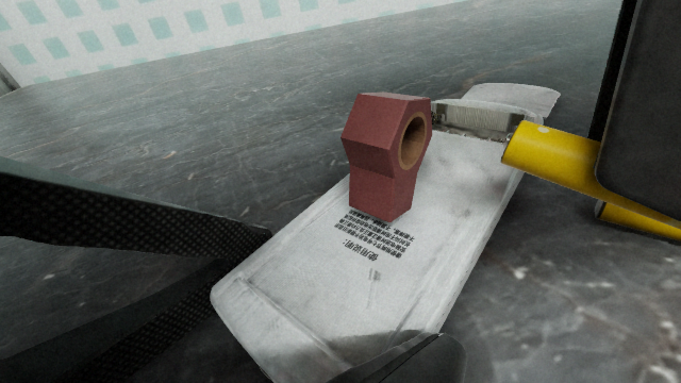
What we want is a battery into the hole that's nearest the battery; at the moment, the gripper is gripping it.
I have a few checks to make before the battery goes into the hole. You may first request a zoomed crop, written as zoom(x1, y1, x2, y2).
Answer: zoom(340, 0, 640, 300)
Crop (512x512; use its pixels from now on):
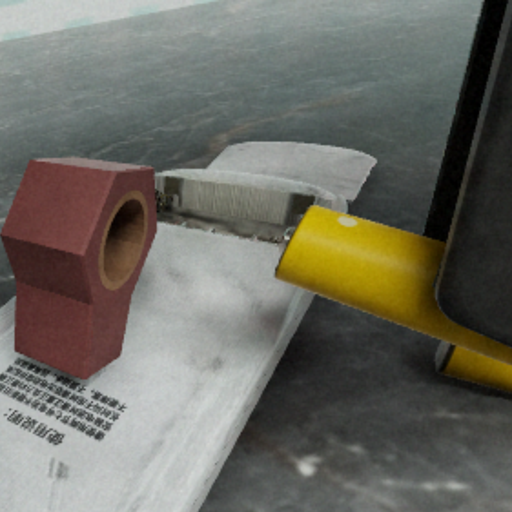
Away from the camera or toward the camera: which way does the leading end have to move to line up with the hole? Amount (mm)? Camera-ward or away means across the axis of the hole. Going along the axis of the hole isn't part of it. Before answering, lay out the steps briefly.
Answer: Leading end at (282, 239), hole at (124, 241)
Gap along the axis ≈ 21.4 mm
Pushed straight in, it lands at (132, 211)
Its miss has a component of 0.7 px toward the camera
Scale that way ≈ 2.68 px/mm
Offset = 0.7 / 2.68 = 0.3 mm
Answer: away, 0.3 mm
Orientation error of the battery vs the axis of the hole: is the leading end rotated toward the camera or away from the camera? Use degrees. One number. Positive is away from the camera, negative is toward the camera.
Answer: -4
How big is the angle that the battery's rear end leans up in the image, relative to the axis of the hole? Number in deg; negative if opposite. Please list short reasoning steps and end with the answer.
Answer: Leading end at (282, 239)
10 mm back along its center line: (369, 267)
If it were straight, that would be at (374, 256)
The difference has a component of 12.2 px down in the image
At about 8.76 px/mm, that's 12.2 / 8.76 = 1.4 mm
Its rear end leans asin(1.4 / 10) = 8° that way, so its leading end points up in the image
Answer: -8
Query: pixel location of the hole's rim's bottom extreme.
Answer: (114, 282)
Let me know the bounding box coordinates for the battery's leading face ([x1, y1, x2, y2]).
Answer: [264, 201, 302, 274]
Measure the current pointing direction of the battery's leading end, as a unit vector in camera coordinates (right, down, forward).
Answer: [-0.77, -0.43, 0.48]
